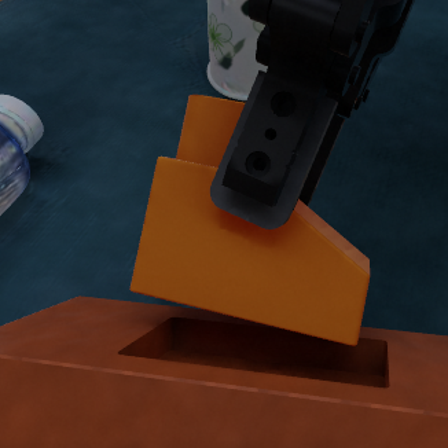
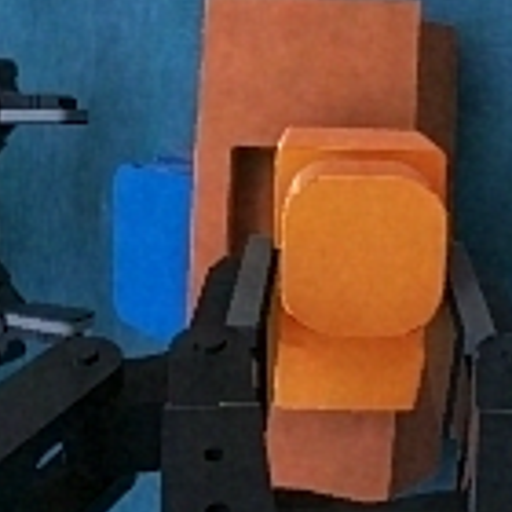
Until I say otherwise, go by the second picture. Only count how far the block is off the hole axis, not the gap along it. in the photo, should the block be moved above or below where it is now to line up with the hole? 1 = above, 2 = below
2
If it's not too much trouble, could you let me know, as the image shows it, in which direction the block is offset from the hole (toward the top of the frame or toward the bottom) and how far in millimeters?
Toward the top of the frame, 6.2 mm
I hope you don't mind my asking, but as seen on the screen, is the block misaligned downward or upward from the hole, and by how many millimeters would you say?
Upward, 6.2 mm
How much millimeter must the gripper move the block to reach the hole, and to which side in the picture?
14.0 mm to the left
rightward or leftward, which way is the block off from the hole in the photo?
rightward
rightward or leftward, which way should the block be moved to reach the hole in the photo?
leftward
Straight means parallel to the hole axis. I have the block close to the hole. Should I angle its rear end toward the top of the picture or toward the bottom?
Top
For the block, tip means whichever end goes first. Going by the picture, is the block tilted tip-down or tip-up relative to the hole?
tip-up
